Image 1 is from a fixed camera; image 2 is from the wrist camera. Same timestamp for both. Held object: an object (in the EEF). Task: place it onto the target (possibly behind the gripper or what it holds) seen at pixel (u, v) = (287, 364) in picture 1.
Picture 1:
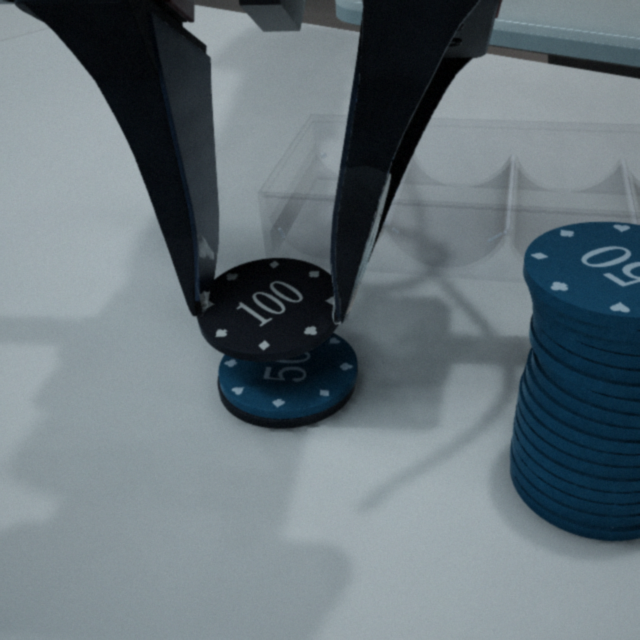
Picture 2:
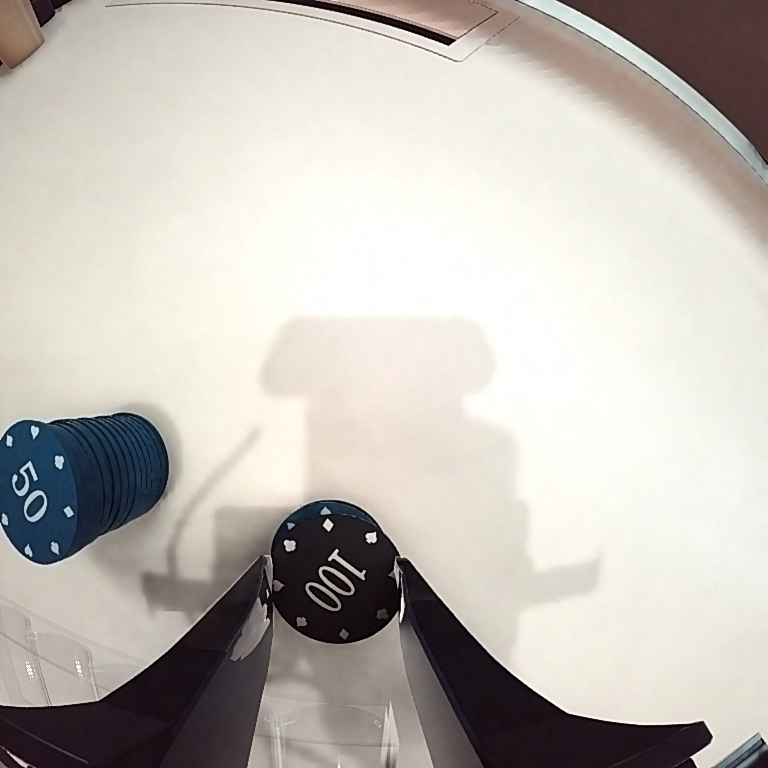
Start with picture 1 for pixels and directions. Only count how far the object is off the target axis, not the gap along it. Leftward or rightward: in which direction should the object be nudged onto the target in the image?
Rightward
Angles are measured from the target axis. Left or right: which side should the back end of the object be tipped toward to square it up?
Right
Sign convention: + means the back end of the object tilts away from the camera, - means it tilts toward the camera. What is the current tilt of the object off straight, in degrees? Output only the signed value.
-7
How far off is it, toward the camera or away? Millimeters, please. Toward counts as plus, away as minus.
-1.5 mm
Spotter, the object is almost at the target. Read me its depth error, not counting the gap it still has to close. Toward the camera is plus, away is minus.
-1.5 mm
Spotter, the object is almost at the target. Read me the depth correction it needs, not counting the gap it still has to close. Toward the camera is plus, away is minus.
+1.5 mm
